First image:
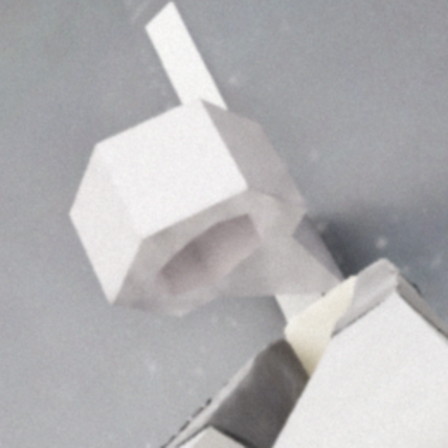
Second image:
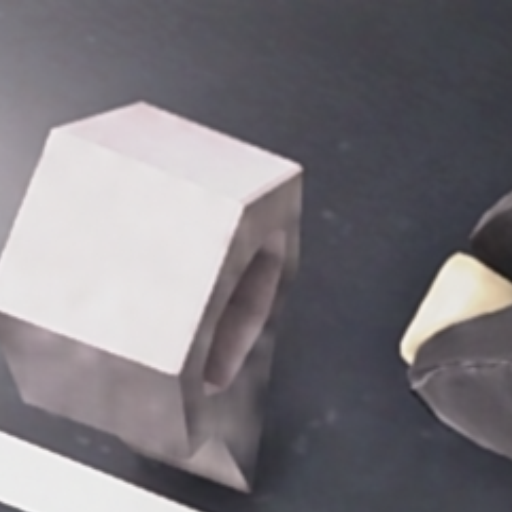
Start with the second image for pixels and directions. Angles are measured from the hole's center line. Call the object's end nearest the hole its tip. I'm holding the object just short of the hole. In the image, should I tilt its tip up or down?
Down
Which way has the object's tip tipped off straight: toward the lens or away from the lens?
Toward the lens, by 8.9°.
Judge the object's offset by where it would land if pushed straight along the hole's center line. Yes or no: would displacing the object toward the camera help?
Yes
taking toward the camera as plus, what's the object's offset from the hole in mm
-8.8 mm
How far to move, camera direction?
8.8 mm toward the camera.
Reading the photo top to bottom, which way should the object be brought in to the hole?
Toward the bottom
